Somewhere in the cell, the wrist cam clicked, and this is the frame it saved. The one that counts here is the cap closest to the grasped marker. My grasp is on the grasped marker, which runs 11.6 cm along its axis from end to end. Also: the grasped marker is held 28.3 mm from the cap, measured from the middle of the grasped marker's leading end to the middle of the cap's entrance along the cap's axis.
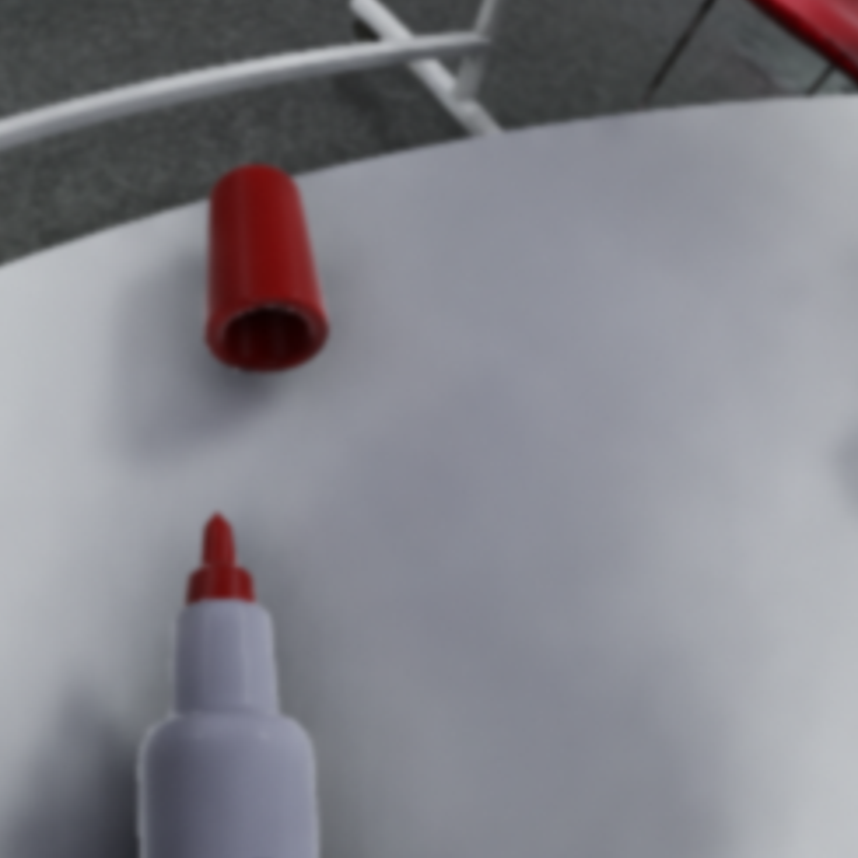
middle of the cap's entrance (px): (267, 339)
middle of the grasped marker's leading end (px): (217, 510)
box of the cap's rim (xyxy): [221, 310, 312, 365]
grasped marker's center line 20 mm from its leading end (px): (223, 688)
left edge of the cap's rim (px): (221, 341)
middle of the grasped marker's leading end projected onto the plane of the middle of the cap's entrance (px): (208, 309)
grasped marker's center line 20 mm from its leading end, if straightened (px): (224, 688)
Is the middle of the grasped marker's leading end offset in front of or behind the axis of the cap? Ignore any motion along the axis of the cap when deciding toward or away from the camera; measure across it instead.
in front
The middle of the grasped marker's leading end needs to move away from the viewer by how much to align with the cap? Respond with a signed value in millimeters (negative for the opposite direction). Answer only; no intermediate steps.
+7
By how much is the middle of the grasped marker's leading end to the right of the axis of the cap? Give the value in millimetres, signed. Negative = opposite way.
-7
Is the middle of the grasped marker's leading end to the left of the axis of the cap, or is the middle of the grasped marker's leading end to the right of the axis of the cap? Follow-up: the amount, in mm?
7 mm left
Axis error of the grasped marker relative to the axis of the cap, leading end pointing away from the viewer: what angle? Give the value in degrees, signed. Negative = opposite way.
0
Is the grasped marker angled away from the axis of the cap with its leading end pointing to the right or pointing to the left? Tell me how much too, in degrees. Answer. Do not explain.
0 deg
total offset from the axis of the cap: 10 mm
